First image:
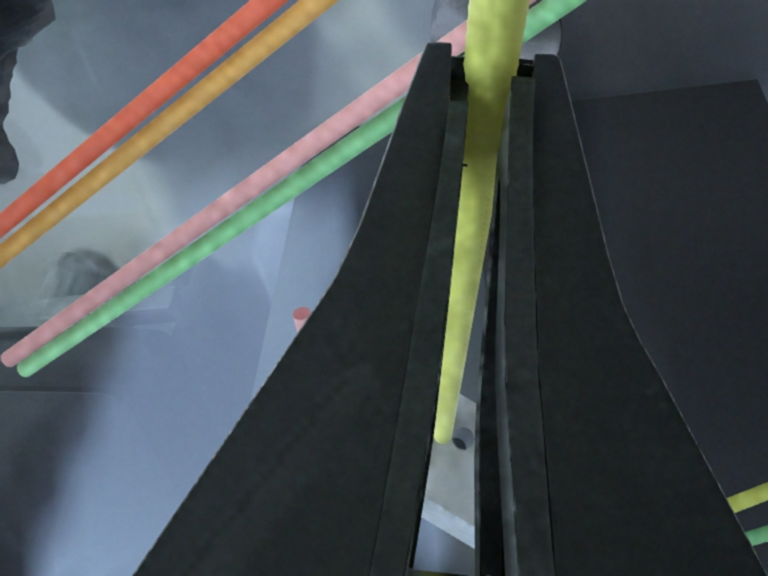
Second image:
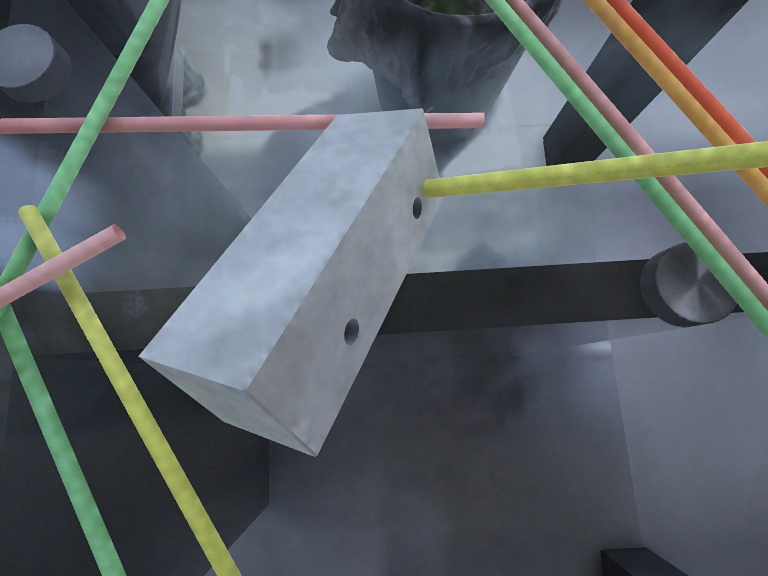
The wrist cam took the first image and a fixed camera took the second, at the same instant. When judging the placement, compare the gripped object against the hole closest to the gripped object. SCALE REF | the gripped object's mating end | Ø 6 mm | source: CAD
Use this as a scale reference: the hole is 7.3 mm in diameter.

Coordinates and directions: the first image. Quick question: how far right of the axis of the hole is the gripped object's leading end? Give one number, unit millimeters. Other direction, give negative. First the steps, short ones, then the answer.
Leading end at (442, 434), hole at (463, 438)
Gap along the axis ≈ 1.9 mm
Pushed straight in, it lands at (441, 435)
Its miss has a component of 21.4 px left
Scale that way ≈ 3.1 px/mm
Offset = 21.4 / 3.1 = 6.9 mm
=> -6.9

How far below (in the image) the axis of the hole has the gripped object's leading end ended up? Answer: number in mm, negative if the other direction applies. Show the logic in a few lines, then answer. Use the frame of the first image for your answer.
Leading end at (442, 434), hole at (463, 438)
Gap along the axis ≈ 1.9 mm
Pushed straight in, it lands at (441, 435)
Its miss has a component of 2.1 px up in the image
Scale that way ≈ 3.1 px/mm
Offset = 2.1 / 3.1 = 0.7 mm
=> -0.7

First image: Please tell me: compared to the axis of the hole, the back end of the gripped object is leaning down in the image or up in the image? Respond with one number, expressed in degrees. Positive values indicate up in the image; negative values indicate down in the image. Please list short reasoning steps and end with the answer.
Leading end at (442, 434)
50 mm back along its center line: (447, 398)
If it were straight, that would be at (468, 396)
The difference has a component of 2.0 px down in the image
At about 3.65 px/mm, that's 2.0 / 3.65 = 0.5 mm
Its back end leans asin(0.5 / 50) = 1° that way, so its leading end points up in the image
=> -1

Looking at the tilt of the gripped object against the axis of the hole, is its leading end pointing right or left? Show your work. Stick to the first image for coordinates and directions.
Leading end at (442, 434)
50 mm back along its center line: (447, 398)
If it were straight, that would be at (468, 396)
The difference has a component of 21.2 px left
At about 3.7 px/mm, that's 21.2 / 3.7 = 5.7 mm
Its back end leans asin(5.7 / 50) = 7° that way, so its leading end points right
=> right
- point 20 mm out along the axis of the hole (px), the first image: (474, 424)
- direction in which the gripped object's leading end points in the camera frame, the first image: [0.03, 0.34, 0.94]
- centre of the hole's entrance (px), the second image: (417, 208)
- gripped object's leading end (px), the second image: (427, 189)
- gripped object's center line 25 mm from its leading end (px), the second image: (504, 181)
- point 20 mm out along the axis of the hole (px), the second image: (476, 210)
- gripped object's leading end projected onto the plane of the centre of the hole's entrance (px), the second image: (421, 188)

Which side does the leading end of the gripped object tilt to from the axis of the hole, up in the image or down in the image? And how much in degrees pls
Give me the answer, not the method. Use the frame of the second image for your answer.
6° down

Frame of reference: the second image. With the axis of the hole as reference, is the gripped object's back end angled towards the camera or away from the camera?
away

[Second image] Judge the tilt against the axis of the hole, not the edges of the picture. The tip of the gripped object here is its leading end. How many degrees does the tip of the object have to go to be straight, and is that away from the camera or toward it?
2°, away from the camera
